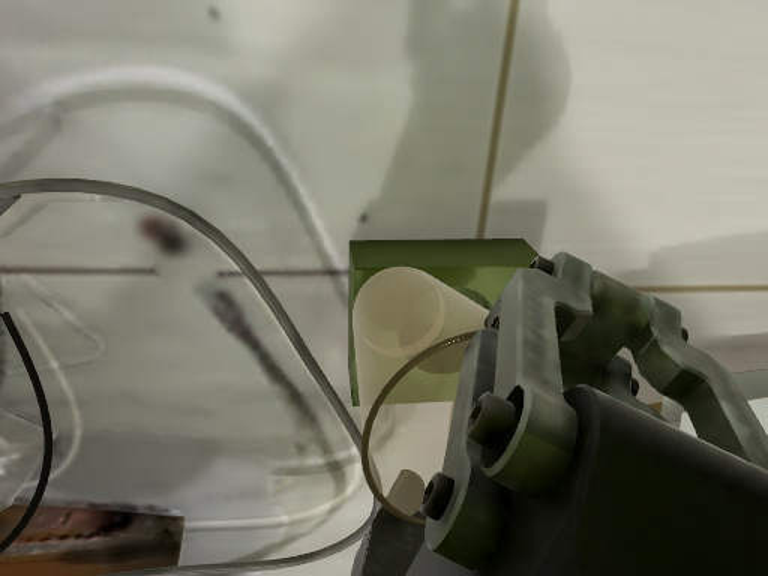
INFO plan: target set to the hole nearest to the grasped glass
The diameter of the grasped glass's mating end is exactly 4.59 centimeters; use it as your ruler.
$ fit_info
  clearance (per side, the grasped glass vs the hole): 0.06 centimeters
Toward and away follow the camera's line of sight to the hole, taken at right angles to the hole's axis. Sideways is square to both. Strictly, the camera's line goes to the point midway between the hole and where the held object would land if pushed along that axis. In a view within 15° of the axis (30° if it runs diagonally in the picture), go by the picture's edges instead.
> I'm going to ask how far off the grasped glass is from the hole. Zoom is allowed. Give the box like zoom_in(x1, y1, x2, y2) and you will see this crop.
zoom_in(230, 220, 560, 550)
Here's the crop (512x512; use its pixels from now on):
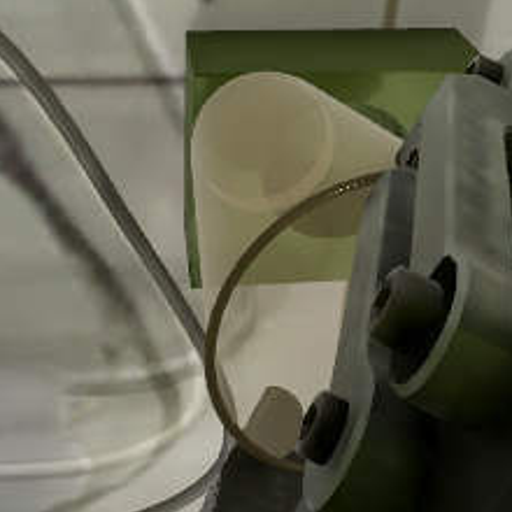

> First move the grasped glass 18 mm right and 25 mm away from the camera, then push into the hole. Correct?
No. Tilt the grasped glass's rear end 7° left and 3° away from the camera, pivoting on its leading end. Then make that move, and guide it straight in.

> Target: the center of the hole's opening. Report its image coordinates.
[339, 173]

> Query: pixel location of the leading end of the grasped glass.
[260, 137]

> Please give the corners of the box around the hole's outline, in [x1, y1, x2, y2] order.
[262, 102, 415, 238]

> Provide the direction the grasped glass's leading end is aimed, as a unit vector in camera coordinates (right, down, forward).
[-0.22, -0.35, 0.91]

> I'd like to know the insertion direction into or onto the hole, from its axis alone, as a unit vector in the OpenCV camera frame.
[-0.12, -0.44, 0.89]

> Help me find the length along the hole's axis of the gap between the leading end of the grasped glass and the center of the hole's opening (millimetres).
5 mm

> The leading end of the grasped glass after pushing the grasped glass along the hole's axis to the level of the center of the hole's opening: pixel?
[257, 128]

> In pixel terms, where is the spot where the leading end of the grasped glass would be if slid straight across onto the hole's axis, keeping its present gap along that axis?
[343, 182]

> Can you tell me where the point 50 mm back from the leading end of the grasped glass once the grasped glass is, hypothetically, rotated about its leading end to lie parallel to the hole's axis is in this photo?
[292, 240]

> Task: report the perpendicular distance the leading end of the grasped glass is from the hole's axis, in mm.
30 mm
